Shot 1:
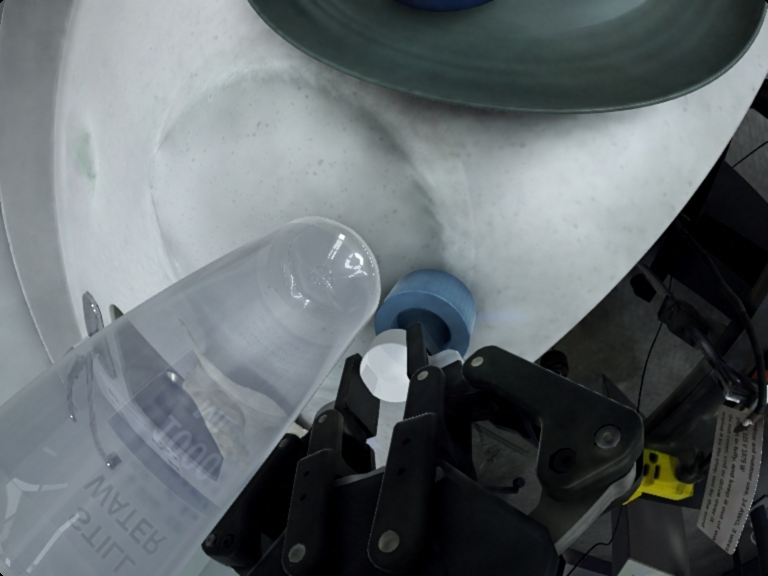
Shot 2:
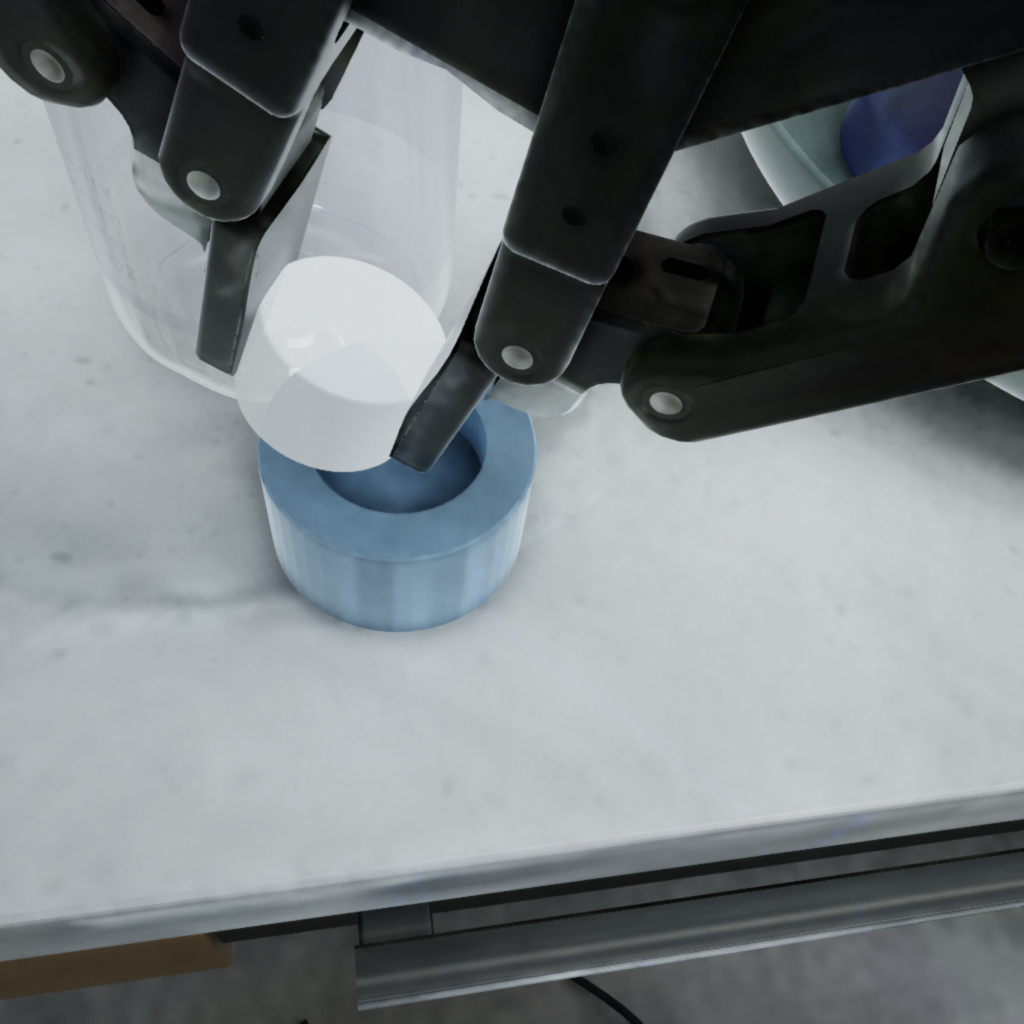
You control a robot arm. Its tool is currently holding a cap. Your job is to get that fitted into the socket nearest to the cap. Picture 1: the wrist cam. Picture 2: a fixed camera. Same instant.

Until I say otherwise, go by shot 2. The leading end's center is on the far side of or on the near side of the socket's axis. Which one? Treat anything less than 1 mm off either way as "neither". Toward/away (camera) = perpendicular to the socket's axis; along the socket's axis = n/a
Far side

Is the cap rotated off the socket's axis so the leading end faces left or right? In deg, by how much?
19 degrees left

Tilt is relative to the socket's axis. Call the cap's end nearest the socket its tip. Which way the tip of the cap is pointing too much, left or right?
It points too much to the left.

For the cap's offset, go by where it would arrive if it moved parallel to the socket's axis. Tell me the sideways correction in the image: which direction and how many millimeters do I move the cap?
Right, 11.8 mm

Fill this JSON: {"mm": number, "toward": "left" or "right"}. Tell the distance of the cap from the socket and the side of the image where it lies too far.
{"mm": 11.8, "toward": "left"}
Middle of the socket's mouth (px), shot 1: (420, 335)
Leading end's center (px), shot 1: (397, 357)
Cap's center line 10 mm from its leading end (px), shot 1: (395, 366)
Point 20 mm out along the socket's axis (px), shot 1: (408, 360)
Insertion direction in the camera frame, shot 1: [0.35, -0.44, 0.83]
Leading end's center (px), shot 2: (326, 397)
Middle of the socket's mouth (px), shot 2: (398, 439)
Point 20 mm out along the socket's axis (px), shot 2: (398, 361)
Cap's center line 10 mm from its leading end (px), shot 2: (343, 358)
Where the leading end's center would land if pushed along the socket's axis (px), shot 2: (329, 432)
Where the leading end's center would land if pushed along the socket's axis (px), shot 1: (403, 346)
